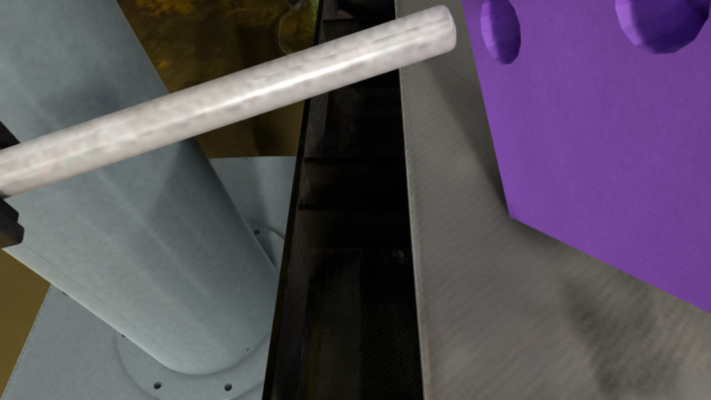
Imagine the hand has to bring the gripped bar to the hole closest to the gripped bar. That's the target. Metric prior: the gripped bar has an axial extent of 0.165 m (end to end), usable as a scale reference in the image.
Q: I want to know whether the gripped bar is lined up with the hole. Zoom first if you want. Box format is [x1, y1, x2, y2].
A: [260, 0, 600, 340]
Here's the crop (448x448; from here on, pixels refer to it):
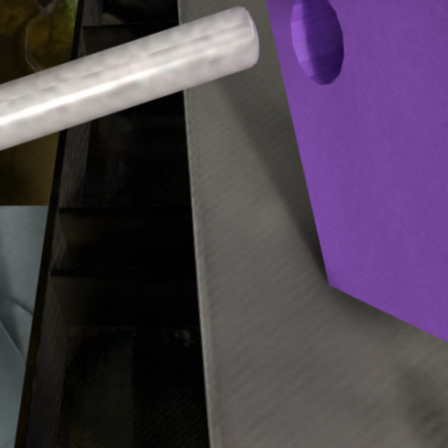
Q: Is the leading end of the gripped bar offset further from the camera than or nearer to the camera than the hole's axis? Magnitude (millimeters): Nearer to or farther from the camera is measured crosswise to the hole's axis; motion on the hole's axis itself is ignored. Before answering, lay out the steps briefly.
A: Leading end at (251, 34), hole at (315, 39)
Gap along the axis ≈ 12.3 mm
Pushed straight in, it lands at (321, 10)
Its miss has a component of 12.1 px nearer to the camera
Scale that way ≈ 3.58 px/mm
Offset = 12.1 / 3.58 = 3.4 mm
Answer: 3.4 mm nearer
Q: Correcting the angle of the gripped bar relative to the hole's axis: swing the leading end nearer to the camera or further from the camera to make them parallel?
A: Further
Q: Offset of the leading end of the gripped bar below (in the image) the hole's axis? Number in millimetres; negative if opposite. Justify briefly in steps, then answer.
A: Leading end at (251, 34), hole at (315, 39)
Gap along the axis ≈ 12.3 mm
Pushed straight in, it lands at (321, 10)
Its miss has a component of 25.1 px toward the top of the picture
Scale that way ≈ 6.57 px/mm
Offset = 25.1 / 6.57 = 3.8 mm
Answer: -3.8
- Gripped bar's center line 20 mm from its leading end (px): (125, 74)
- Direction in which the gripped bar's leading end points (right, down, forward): [0.95, -0.31, 0.02]
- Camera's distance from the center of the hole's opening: 10.9 cm
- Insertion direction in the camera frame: [0.92, -0.36, 0.15]
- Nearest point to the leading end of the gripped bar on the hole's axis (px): (248, 62)
